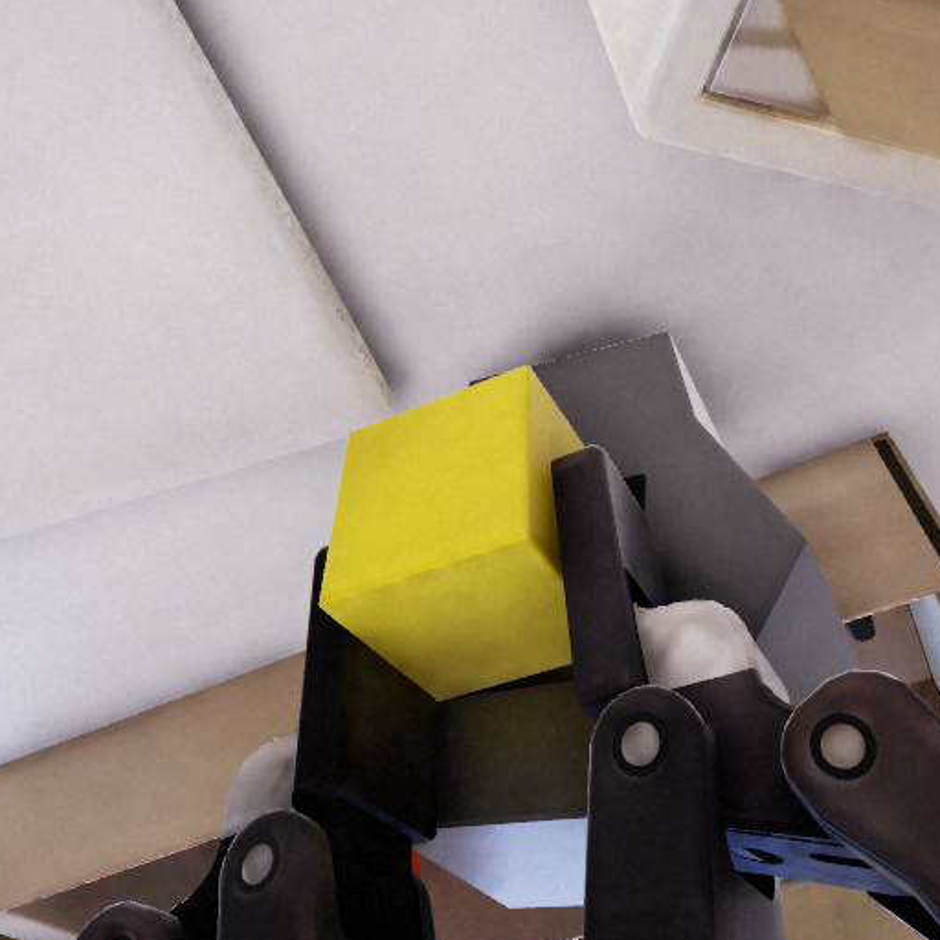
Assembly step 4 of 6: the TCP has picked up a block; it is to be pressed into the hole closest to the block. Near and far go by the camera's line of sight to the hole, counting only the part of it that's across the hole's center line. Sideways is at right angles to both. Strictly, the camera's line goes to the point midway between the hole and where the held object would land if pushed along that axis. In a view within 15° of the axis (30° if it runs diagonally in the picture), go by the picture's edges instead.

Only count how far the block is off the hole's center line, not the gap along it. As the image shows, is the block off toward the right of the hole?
No
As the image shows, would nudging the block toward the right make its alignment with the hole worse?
No
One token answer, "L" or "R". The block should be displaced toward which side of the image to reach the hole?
R
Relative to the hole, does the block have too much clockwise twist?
No.
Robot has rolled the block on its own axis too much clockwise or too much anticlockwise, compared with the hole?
anticlockwise
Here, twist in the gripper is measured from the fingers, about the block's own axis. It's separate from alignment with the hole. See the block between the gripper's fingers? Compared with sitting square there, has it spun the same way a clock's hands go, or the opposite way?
It has spun the same way as a clock's hands, by 5°.
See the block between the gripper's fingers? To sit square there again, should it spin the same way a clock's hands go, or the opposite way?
It should spin the opposite way to a clock's hands, by 5°.
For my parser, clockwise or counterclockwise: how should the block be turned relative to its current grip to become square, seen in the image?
counterclockwise
